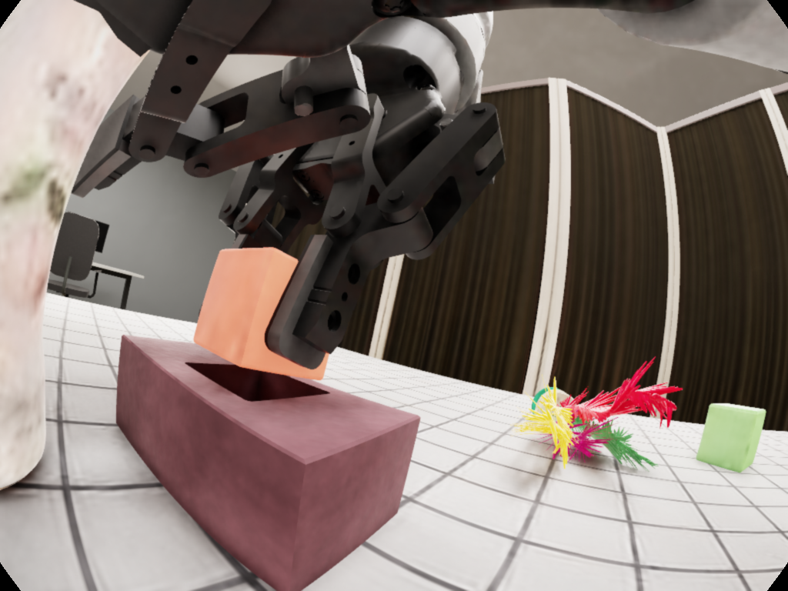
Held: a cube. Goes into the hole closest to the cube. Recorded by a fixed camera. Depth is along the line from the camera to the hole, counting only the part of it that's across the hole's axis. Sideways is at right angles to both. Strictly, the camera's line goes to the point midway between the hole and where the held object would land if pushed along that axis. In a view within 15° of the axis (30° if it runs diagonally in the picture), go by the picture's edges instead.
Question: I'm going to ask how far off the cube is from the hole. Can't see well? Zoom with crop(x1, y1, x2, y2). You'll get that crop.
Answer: crop(160, 180, 460, 480)
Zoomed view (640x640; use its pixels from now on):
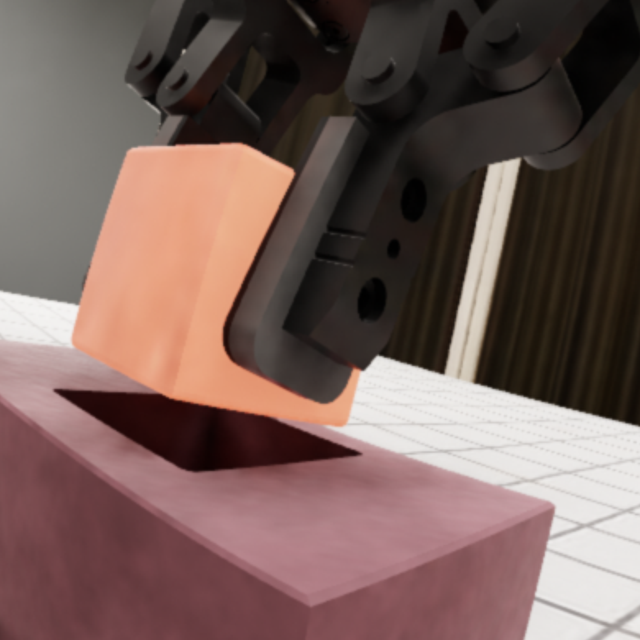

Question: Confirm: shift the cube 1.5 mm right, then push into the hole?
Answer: Not yet. Swing the cube's tail end 4 deg left and 5 deg to the near side, pivoting on its bottom. Roll it 7 deg counterclockwise, as seen from its tail end. Then make that move, and guide it straight in.

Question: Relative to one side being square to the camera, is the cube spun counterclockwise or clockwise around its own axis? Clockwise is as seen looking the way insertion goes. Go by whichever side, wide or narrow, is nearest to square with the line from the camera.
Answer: counterclockwise

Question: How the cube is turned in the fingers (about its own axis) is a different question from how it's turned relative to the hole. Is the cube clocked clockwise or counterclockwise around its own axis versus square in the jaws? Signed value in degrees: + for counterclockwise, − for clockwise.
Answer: -6
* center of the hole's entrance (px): (205,425)
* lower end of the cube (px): (202,389)
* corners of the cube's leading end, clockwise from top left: (66,344), (226,382), (350,429), (167,399)
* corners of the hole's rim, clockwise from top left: (49,388), (217,395), (366,454), (188,472)
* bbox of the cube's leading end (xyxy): [66, 344, 350, 429]
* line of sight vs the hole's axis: 76 deg
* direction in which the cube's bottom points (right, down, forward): [-0.23, 0.95, -0.20]
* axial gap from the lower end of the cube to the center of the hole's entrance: 6.2 mm
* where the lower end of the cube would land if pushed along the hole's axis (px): (197,425)
